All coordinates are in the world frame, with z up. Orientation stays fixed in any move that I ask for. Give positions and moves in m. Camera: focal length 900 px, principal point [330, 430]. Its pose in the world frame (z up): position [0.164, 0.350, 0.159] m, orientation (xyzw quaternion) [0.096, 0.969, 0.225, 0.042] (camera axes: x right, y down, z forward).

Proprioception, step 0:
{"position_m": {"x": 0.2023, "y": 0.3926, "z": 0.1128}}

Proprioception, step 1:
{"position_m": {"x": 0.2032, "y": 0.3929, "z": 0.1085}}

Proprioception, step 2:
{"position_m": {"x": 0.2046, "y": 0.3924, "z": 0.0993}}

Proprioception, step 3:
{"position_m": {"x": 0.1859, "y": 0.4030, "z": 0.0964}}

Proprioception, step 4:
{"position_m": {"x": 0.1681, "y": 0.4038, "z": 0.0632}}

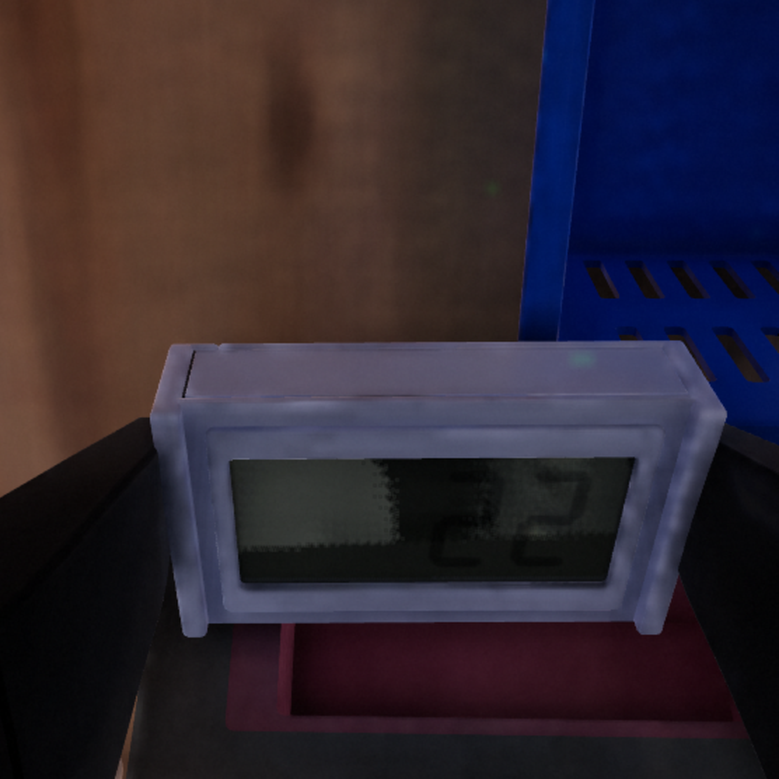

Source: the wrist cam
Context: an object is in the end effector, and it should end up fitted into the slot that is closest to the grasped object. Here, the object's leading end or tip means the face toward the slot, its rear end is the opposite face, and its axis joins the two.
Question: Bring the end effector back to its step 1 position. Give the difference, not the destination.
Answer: {"x": 0.0351, "y": -0.0109, "z": 0.0453}
